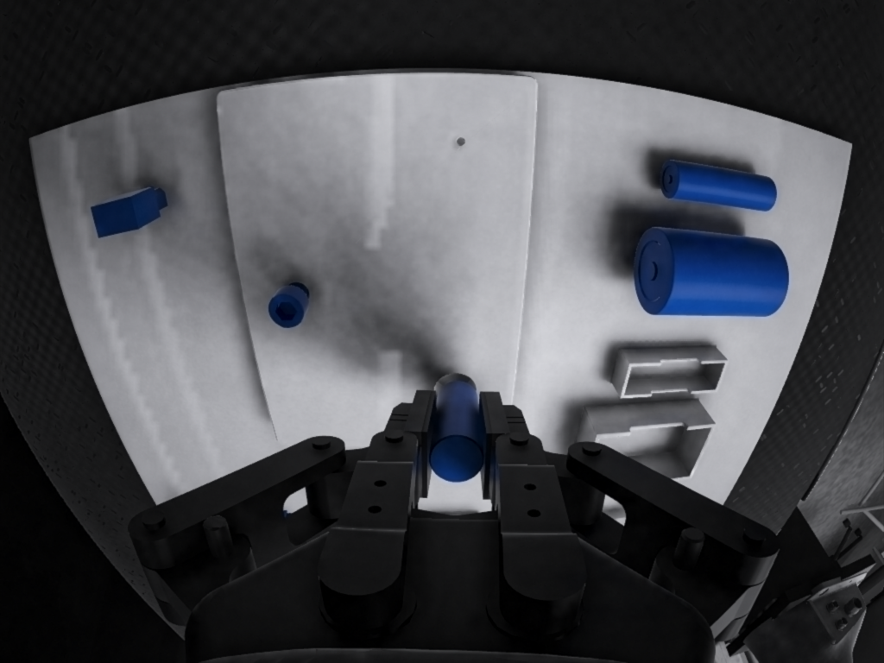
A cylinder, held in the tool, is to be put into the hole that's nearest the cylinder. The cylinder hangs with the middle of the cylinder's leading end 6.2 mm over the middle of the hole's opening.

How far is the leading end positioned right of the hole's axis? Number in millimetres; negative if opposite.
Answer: +0.7

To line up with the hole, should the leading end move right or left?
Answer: left

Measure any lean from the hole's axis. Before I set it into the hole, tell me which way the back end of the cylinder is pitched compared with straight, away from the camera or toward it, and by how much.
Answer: Toward the camera by 17°

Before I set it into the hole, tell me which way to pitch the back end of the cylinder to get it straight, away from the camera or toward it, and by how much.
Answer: Away from the camera by 17°

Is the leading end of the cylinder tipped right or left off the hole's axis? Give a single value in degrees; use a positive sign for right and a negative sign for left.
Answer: +2

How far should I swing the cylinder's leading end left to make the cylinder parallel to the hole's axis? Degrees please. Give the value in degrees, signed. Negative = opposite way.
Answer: +2
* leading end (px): (457,399)
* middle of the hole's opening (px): (455,390)
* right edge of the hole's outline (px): (475,388)
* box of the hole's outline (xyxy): [434, 373, 475, 406]
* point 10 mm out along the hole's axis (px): (456,406)
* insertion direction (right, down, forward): [-0.02, -0.49, 0.87]
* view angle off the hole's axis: 37°
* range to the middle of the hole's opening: 18.3 cm
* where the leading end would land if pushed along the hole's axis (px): (456,390)
